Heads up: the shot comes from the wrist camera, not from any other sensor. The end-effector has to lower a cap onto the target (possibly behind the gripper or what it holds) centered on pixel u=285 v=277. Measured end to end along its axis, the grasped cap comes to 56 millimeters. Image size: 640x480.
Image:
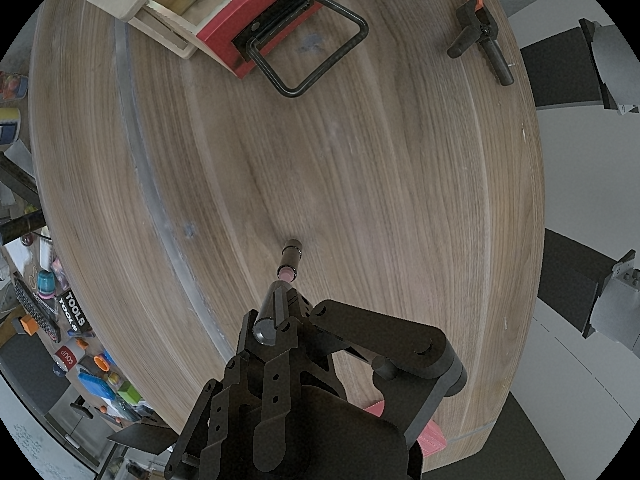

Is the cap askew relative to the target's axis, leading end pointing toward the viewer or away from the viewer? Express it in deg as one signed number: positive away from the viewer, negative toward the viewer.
+7.2
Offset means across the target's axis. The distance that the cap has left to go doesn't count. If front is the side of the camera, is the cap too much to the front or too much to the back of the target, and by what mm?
Too much to the back, 6 mm.
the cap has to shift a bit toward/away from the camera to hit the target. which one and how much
toward, 6 mm
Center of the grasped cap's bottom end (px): x=281, y=292
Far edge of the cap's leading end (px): x=278, y=303
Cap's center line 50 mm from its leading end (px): x=271, y=326
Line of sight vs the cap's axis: 23.5°
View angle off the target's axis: 27.3°
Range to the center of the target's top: 19.3 cm
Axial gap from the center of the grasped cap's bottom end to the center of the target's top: 13 mm
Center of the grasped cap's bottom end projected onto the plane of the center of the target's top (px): x=283, y=283
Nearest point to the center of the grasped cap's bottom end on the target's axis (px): x=283, y=285
